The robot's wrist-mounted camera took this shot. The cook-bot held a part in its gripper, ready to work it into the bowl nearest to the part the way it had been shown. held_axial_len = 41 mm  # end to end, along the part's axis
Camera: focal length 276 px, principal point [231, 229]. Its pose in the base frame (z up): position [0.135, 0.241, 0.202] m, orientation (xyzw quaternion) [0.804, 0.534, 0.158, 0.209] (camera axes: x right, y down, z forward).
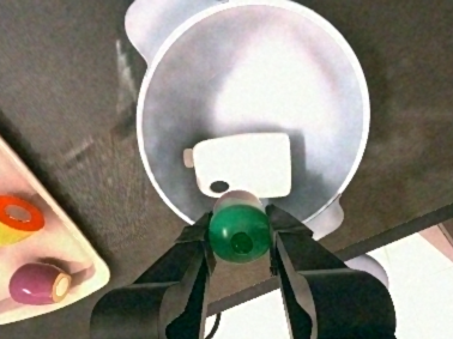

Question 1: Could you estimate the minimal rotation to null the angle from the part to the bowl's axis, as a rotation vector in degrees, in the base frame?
[1, 5, 0]

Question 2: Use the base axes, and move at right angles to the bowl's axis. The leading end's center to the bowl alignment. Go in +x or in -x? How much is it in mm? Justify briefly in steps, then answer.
Move right ≈ 16.4 mm, along [0.16, 0.99, 0.00]
Move away from the camera ≈ -32.0 mm, along [0.99, -0.16, 0.00]
x: 16.4 × 0.16 + -32.0 × 0.99 = -29.1 mm
=> 29.1 mm -x

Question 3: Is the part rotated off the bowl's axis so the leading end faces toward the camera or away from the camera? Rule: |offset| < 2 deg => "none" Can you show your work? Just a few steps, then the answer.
If it were straight, the part would be seen about 27° from end-on
It's seen about 22° from end-on
Its back end leans 27 - 22 = 5° toward the camera, so its leading end points away from the camera
=> away

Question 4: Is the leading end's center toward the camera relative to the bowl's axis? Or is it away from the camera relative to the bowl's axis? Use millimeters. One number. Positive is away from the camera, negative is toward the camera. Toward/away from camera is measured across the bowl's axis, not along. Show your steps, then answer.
Leading end at [238, 212], bowl at [254, 142]
Gap along the axis ≈ 12.4 mm
Pushed straight in, it lands at [237, 203]
Its miss has a component of 55.0 px away from the camera
Scale that way ≈ 1.72 px/mm
Offset = 55.0 / 1.72 = 32.0 mm
=> 32.0

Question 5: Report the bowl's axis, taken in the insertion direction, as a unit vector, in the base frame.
[0.00, 0.00, -1.00]
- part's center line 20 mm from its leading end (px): [239, 228]
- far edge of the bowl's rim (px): [271, 233]
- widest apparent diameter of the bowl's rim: 232 px
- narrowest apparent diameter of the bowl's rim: 219 px
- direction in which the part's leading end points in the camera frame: [-0.01, -0.43, 0.90]
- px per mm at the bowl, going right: 1.9
